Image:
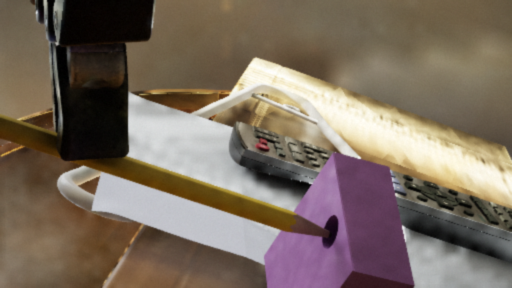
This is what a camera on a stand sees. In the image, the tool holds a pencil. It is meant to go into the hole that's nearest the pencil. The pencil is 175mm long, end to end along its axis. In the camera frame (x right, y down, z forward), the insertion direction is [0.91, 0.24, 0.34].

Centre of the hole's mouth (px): [330, 232]
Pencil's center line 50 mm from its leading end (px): [202, 193]
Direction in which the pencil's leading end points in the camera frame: [0.89, 0.31, 0.35]
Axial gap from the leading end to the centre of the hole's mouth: 0.1 cm
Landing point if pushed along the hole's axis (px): [335, 236]
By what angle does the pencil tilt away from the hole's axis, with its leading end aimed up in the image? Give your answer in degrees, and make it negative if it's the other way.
-4
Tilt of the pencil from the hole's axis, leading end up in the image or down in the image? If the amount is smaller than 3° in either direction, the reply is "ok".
Down
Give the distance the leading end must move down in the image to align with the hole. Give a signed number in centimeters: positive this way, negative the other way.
-0.1
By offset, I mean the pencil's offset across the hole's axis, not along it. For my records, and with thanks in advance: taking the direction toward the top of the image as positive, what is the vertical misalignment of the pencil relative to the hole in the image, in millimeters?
-1 mm
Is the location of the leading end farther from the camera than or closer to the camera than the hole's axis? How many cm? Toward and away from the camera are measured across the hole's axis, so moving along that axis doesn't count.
Closer, 0.5 cm
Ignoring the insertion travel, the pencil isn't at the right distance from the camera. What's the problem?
It's too close to the camera.
